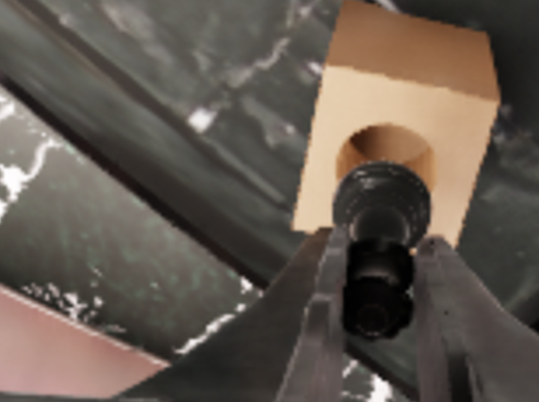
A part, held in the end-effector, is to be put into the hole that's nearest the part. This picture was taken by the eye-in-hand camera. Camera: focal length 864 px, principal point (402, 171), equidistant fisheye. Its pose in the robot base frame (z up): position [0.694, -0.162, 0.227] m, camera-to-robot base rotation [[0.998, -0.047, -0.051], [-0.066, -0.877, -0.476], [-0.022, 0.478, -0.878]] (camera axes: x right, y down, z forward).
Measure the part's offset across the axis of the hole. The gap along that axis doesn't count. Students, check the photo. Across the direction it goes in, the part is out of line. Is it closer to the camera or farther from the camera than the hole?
Closer

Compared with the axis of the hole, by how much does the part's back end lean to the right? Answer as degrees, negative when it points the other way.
0

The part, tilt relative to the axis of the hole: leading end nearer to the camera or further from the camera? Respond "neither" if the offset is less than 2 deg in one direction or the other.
Further

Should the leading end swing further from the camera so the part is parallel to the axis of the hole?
No

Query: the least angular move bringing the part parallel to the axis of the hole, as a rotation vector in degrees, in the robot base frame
[4, -1, 0]

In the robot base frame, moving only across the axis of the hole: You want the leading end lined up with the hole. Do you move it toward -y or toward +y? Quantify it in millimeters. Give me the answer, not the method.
7.9 mm -y

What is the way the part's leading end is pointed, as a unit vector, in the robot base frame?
[-0.01, -0.07, -1.00]

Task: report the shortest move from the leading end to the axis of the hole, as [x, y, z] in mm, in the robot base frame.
[-0.9, -7.9, 0.0]

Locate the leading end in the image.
(382, 204)

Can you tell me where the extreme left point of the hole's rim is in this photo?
(334, 166)

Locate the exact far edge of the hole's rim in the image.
(382, 214)

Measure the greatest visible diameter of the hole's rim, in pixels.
103

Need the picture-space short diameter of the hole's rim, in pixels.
90

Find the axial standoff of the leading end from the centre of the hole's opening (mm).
28.5

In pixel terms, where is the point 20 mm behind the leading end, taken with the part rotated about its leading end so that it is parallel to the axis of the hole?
(377, 263)

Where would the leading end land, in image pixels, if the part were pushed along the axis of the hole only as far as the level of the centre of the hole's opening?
(387, 139)
